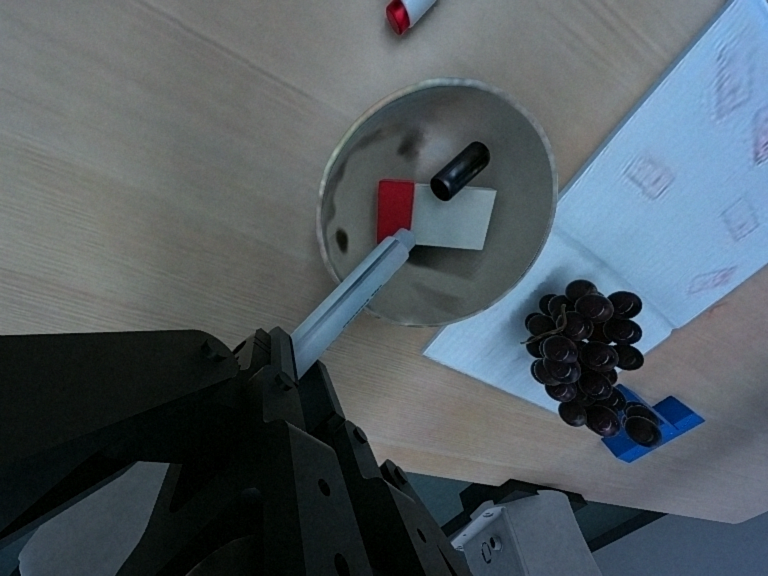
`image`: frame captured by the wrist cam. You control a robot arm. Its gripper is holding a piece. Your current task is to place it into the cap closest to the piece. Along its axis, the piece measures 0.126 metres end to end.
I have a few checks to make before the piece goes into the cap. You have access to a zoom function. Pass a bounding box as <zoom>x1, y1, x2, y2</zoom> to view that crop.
<zoom>350, 160, 510, 320</zoom>
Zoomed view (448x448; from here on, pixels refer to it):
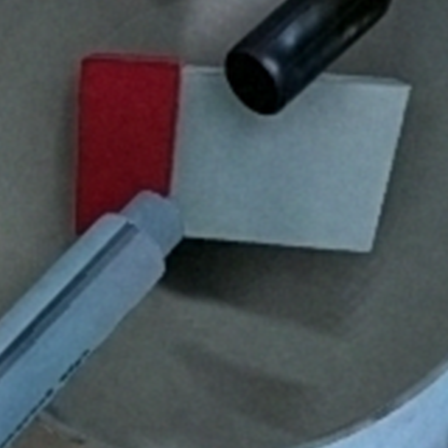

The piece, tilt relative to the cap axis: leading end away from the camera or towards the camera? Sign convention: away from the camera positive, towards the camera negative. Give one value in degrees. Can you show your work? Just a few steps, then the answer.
If it were straight, the piece would be seen about 69° from end-on
It's seen about 57° from end-on
Its tail end leans 69 - 57 = 12° towards the camera, so its leading end points away from the camera
Answer: +12

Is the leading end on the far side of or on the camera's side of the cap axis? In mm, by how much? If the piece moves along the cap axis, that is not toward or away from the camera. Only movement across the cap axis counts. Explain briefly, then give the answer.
Leading end at (176, 198), cap at (251, 84)
Gap along the axis ≈ 25.0 mm
Pushed straight in, it lands at (270, 112)
Its miss has a component of 3.0 px away from the camera
Scale that way ≈ 2.97 px/mm
Offset = 3.0 / 2.97 = 1.0 mm
Answer: far side, 1.0 mm

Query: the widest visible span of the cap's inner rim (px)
69 px

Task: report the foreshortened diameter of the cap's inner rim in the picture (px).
38 px

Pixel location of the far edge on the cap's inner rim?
(238, 97)

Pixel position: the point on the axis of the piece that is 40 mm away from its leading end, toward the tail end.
(33, 351)

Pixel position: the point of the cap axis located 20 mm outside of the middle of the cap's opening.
(175, 153)

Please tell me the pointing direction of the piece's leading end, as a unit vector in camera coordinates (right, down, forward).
[0.63, -0.71, 0.32]

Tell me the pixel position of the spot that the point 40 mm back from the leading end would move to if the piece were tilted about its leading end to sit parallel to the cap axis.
(17, 345)
